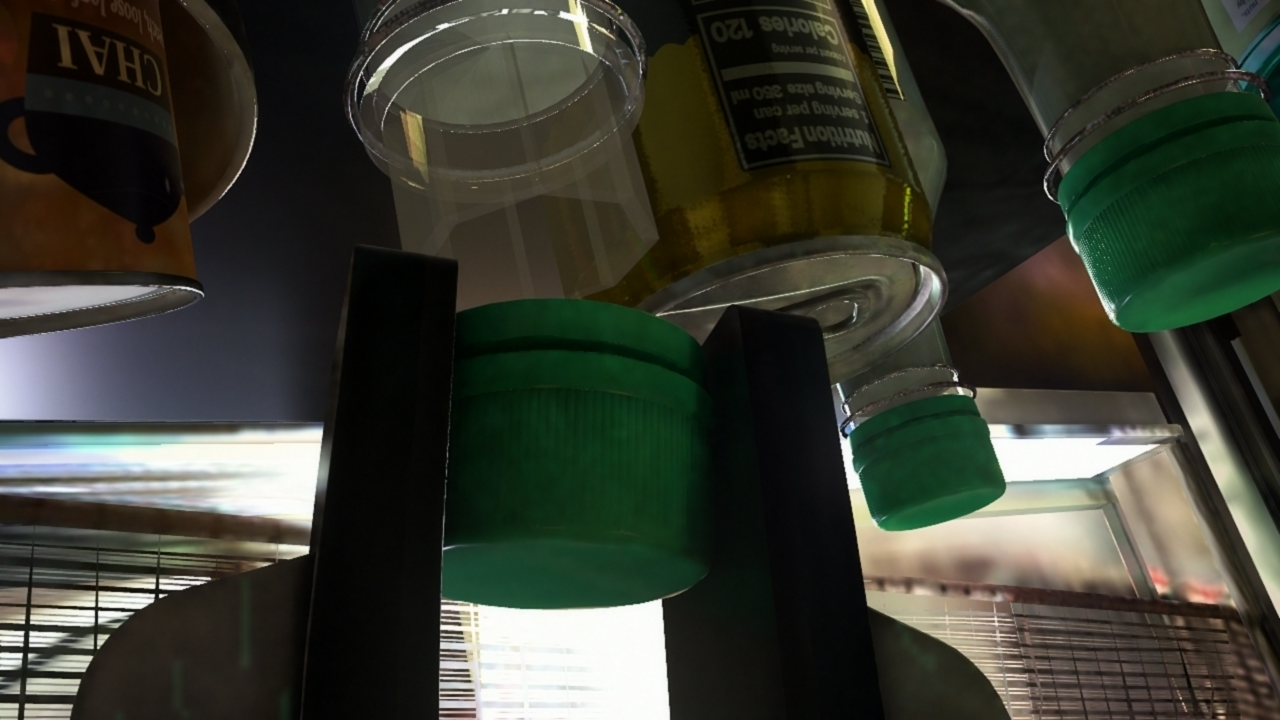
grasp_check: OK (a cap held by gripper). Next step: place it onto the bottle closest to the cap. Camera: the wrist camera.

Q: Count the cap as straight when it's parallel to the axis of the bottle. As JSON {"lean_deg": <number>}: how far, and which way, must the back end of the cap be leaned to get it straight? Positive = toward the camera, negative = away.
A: {"lean_deg": -2}
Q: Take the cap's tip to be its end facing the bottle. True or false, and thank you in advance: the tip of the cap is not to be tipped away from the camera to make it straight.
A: True
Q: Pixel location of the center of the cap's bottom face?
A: (558, 365)
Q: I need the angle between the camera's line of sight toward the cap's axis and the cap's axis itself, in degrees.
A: 66 degrees
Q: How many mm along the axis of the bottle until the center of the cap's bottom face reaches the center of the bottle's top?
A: 7.8 mm
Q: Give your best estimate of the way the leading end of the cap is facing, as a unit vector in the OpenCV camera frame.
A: [-0.01, -0.91, 0.42]
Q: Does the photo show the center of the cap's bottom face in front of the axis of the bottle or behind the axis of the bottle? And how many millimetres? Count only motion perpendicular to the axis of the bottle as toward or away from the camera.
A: behind, 5.5 mm
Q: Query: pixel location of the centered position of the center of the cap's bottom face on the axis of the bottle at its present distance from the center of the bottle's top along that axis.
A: (554, 338)
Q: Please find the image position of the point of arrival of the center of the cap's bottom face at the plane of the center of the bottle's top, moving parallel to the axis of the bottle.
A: (541, 285)
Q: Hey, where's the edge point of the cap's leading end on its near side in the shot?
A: (544, 296)
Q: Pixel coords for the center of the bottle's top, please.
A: (535, 255)
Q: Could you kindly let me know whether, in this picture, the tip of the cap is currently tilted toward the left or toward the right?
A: The tip is tilted toward the right.
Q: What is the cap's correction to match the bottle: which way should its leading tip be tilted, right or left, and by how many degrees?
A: Left, 12 degrees
